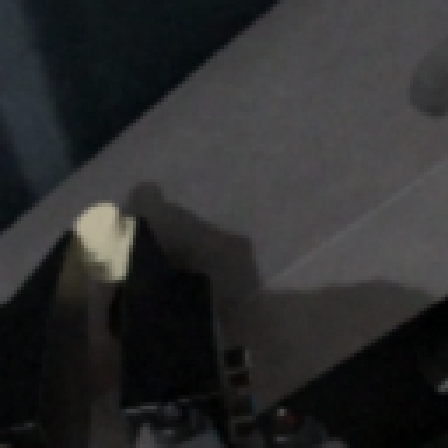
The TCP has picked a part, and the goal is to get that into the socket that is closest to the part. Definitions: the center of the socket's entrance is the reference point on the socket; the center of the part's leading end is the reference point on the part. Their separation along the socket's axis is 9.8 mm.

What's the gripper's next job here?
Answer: Tilt the part's back end 21° down in the image and 8° away from the camera, pivoting on its leading end. Move the part 4.5 mm down in the image and 1.7 mm away from the camera. Then slide it straight in.
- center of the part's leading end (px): [118, 260]
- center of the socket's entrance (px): [137, 303]
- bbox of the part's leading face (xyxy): [87, 237, 149, 284]
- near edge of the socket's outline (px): [158, 318]
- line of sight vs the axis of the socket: 55°
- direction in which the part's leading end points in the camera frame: [0.36, 0.71, 0.61]
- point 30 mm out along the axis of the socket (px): [15, 221]
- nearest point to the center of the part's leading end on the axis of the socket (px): [100, 278]
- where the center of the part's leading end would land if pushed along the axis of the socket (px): [155, 285]
